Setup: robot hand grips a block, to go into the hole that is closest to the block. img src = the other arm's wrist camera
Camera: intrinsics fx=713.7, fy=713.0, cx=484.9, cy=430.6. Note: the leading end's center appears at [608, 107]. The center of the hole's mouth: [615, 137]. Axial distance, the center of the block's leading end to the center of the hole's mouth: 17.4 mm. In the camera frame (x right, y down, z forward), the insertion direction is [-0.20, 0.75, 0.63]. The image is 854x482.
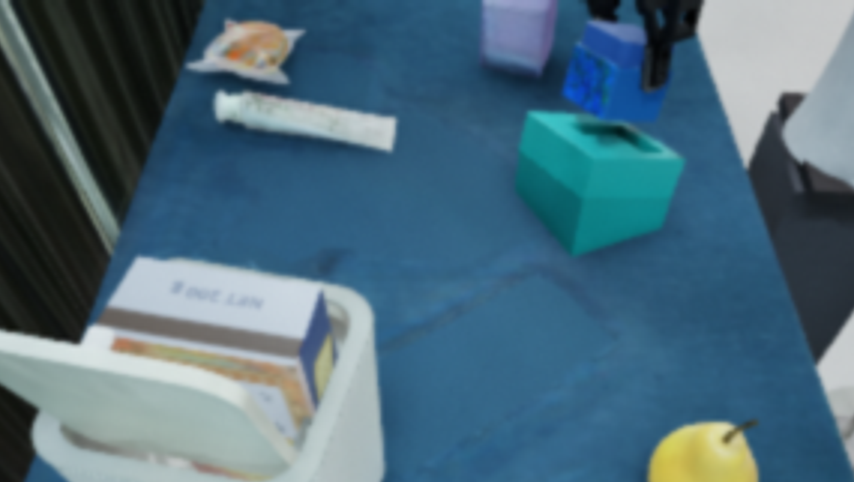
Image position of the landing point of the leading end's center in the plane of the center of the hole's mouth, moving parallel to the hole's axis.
[603, 127]

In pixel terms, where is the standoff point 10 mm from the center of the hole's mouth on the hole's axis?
[618, 126]

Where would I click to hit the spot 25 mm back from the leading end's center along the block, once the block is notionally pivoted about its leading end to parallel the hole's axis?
[617, 78]

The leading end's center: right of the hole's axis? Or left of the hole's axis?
Left

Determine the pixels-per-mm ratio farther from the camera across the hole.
0.3

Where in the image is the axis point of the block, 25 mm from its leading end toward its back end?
[617, 78]

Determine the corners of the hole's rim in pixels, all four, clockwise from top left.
[565, 123], [621, 124], [665, 152], [609, 152]
